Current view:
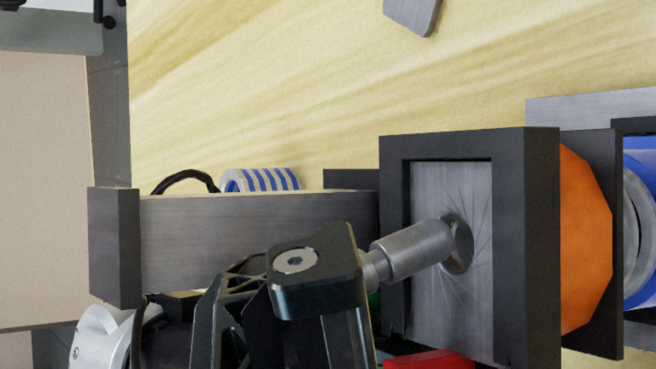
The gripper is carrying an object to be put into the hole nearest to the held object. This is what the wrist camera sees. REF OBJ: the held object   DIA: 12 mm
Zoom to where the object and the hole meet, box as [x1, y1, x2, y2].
[330, 160, 520, 350]
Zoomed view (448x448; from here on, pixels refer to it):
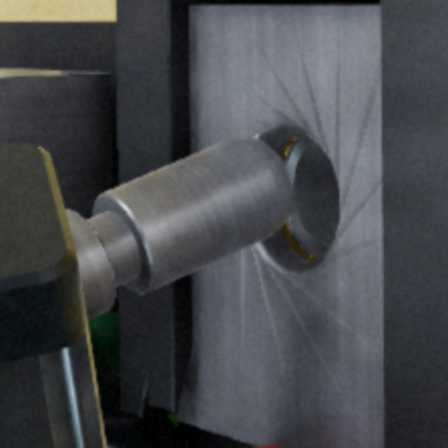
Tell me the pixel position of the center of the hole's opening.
[288, 198]
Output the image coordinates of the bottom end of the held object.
[268, 179]
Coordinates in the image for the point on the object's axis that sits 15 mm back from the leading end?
[160, 227]
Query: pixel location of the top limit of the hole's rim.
[282, 126]
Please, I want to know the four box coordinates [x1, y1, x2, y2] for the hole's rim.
[244, 127, 336, 270]
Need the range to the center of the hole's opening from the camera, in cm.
21.6 cm
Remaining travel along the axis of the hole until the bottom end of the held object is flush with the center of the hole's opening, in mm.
2 mm
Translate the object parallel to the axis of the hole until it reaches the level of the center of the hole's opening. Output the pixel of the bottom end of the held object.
[284, 178]
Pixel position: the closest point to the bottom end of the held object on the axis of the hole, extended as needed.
[273, 199]
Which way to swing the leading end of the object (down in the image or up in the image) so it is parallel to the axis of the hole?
Down
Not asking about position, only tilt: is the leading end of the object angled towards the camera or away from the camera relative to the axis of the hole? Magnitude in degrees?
8.6° towards
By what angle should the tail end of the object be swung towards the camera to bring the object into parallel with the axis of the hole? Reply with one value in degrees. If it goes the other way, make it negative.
8.6
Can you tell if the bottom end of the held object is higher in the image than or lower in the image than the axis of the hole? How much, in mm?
2 mm higher
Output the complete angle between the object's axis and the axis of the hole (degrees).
19.0
